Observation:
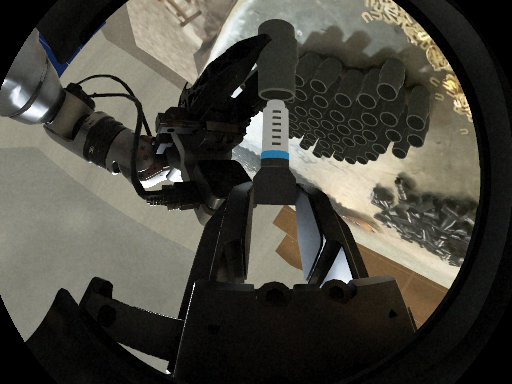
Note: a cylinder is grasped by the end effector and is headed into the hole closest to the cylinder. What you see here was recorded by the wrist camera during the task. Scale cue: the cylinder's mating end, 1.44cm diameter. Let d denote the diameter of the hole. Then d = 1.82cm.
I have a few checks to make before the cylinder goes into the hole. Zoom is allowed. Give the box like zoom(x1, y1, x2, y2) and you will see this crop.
zoom(200, 70, 350, 220)
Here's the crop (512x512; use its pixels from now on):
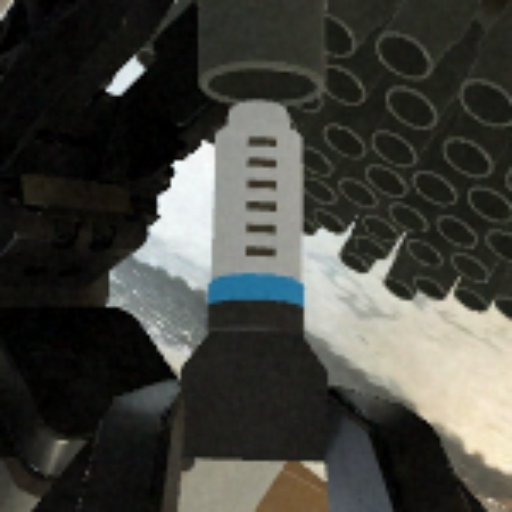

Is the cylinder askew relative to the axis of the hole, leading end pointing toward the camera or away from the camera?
away

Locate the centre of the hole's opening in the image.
[262, 88]

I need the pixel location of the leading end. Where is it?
[258, 113]

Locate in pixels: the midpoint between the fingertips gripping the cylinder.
[253, 395]

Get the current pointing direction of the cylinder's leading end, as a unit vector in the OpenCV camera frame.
[0.03, -1.00, -0.01]

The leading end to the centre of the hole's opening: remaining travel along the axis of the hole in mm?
3.4 mm

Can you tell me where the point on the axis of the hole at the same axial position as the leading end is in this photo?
[262, 107]

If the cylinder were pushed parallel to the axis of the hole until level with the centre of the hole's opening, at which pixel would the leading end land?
[258, 95]

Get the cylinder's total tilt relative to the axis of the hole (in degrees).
8°
